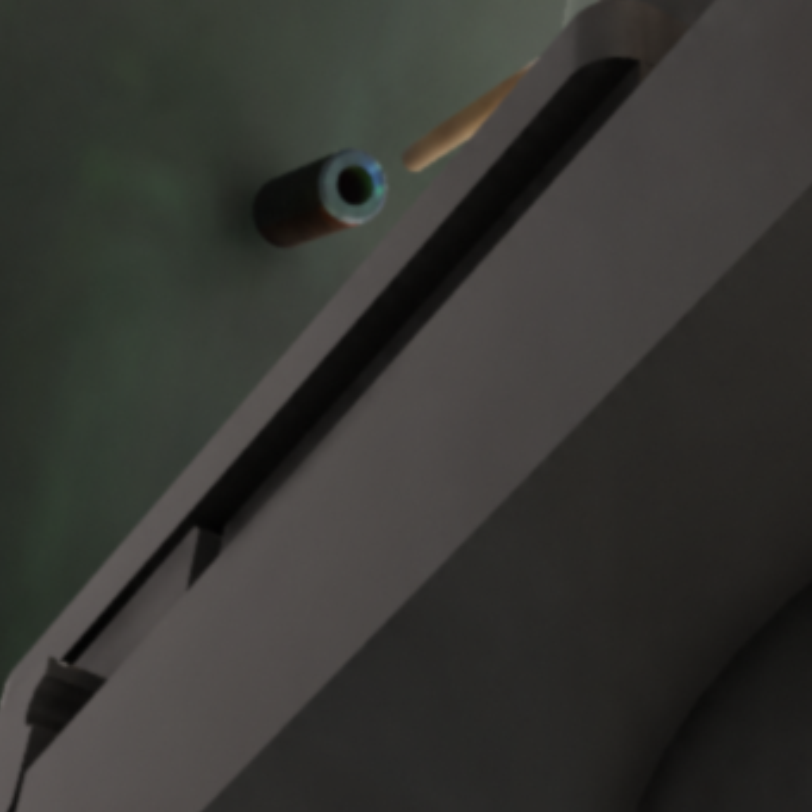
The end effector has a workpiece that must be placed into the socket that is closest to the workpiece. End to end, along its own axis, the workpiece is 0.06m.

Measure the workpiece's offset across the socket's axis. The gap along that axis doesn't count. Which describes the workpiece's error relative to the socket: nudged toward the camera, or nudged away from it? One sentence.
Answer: It's nudged away from the camera.

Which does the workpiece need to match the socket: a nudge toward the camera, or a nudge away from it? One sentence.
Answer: It needs a nudge toward the camera.

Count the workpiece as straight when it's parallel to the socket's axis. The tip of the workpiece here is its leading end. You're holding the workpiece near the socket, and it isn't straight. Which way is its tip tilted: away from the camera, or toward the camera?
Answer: toward

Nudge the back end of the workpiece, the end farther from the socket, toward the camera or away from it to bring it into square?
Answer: Toward the camera
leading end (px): (412, 159)
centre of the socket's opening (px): (354, 185)
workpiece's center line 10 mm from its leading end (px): (465, 124)
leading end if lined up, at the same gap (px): (367, 180)
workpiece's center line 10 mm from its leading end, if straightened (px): (466, 138)
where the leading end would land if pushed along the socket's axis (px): (399, 164)
